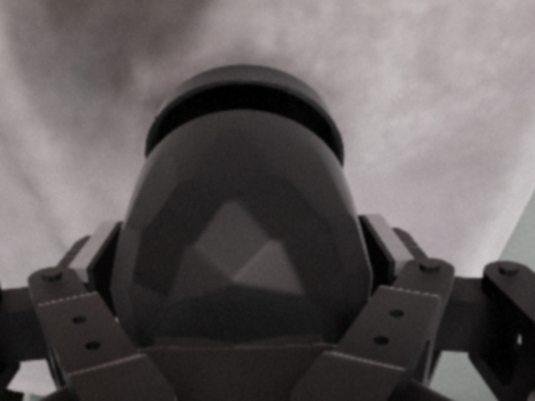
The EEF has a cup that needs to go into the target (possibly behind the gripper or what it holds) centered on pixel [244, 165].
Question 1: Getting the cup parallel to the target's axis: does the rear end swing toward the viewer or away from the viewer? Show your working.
If it were straight, the cup would be seen about 47° from end-on
It's seen about 32° from end-on
Its rear end leans 47 - 32 = 15° toward the viewer, so its leading end points away from the viewer
=> away
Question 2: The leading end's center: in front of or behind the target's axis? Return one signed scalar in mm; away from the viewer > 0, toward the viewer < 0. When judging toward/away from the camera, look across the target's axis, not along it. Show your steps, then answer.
Leading end at (241, 211), target at (244, 165)
Gap along the axis ≈ 34.8 mm
Pushed straight in, it lands at (244, 148)
Its miss has a component of 16.9 px toward the viewer
Scale that way ≈ 1.87 px/mm
Offset = 16.9 / 1.87 = 9.0 mm
=> -9.0
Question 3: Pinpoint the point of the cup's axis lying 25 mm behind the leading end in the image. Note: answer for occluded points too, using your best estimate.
(241, 254)
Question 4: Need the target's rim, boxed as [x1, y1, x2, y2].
[150, 85, 338, 227]
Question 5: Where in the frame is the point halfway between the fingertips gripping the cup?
(242, 247)
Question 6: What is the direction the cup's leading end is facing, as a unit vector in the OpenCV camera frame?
[0.00, -0.38, 0.92]
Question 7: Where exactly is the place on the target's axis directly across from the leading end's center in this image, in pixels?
(242, 228)
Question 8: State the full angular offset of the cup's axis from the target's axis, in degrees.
15
